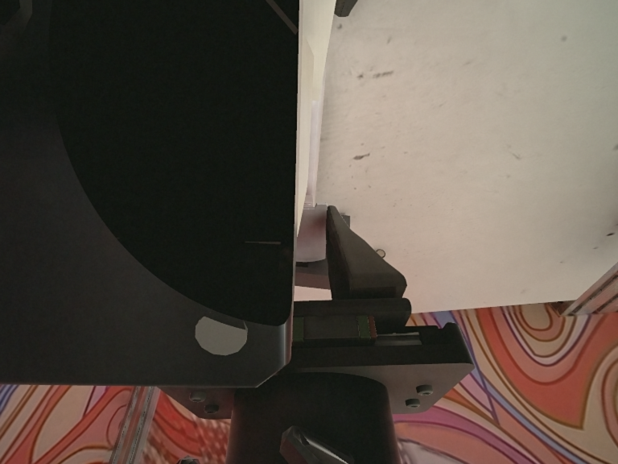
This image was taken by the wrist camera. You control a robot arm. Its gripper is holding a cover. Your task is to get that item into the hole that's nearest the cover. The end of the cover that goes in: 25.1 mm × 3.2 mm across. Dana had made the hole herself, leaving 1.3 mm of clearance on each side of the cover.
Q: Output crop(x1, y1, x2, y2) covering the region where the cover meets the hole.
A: crop(270, 190, 380, 300)
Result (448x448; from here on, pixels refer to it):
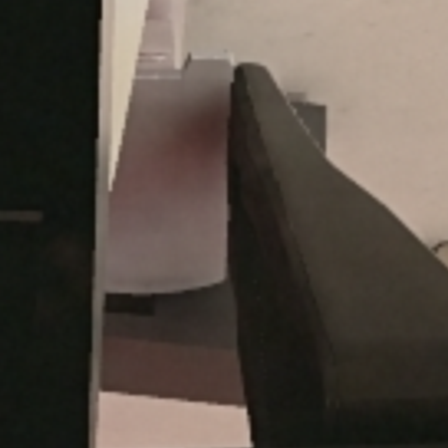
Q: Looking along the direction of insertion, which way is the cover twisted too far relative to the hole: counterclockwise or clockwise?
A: counterclockwise
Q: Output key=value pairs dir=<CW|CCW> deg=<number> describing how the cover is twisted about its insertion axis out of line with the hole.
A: dir=CCW deg=8
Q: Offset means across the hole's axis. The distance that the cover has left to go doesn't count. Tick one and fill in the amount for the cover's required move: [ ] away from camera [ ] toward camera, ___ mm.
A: Toward camera, 1.8 mm
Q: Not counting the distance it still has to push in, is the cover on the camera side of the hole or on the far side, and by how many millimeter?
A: On the far side, 1.8 mm.
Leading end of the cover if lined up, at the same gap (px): (79, 291)
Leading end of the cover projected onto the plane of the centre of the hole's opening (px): (154, 291)
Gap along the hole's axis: 0.13 cm
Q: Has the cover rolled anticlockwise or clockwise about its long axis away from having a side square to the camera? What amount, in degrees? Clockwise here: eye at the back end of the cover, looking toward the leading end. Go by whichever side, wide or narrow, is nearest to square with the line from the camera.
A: 0°
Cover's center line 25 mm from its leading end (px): (150, 207)
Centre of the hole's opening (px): (79, 294)
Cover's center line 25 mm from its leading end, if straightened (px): (163, 212)
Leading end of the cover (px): (154, 287)
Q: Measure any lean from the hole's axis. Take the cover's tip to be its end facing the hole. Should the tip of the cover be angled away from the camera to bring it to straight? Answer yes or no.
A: yes
